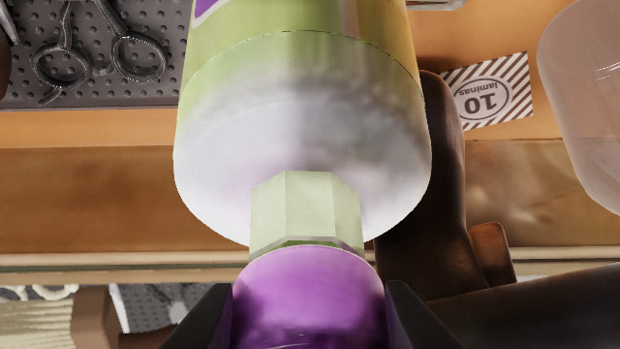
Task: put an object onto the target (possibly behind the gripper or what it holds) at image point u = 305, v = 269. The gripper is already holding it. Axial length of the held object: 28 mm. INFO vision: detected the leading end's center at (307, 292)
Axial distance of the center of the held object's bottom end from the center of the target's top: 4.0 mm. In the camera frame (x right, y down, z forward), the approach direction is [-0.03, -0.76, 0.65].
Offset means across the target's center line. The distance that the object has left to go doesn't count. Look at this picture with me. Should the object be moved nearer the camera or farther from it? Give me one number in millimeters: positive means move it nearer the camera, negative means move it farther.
+1.6 mm

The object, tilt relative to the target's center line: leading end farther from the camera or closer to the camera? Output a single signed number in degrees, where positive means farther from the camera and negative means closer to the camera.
7

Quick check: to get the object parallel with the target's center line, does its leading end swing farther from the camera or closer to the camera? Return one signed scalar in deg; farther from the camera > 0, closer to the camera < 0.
-7

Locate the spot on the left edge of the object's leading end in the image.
(231, 294)

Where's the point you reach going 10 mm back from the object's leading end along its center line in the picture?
(309, 339)

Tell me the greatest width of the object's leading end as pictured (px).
151 px

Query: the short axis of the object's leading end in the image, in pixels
94 px

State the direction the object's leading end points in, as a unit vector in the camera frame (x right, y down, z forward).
[-0.03, -0.68, 0.74]

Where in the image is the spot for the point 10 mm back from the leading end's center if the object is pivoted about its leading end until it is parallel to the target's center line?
(309, 343)
